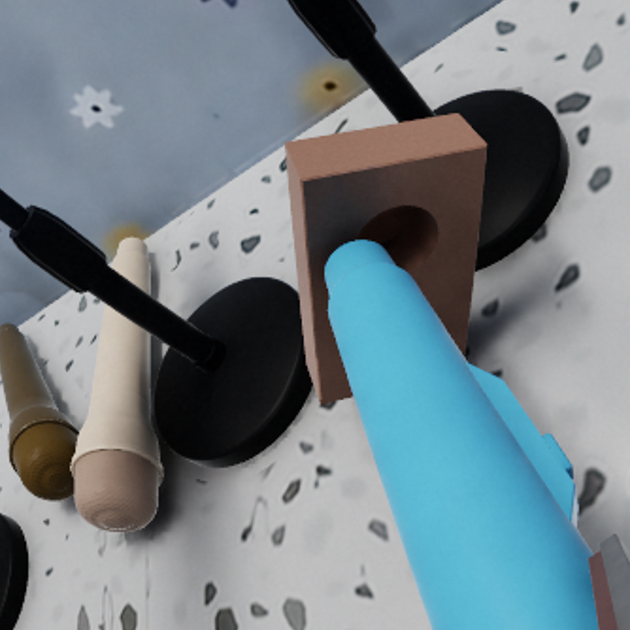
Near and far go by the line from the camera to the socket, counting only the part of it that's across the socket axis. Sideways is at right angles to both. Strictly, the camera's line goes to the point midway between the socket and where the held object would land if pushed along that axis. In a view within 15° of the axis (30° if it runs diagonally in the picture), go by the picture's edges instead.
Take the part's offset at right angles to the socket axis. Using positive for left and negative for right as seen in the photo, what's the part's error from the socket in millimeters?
+16.0 mm

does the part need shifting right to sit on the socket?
yes

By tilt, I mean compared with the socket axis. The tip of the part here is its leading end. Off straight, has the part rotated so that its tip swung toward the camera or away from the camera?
Away from the camera
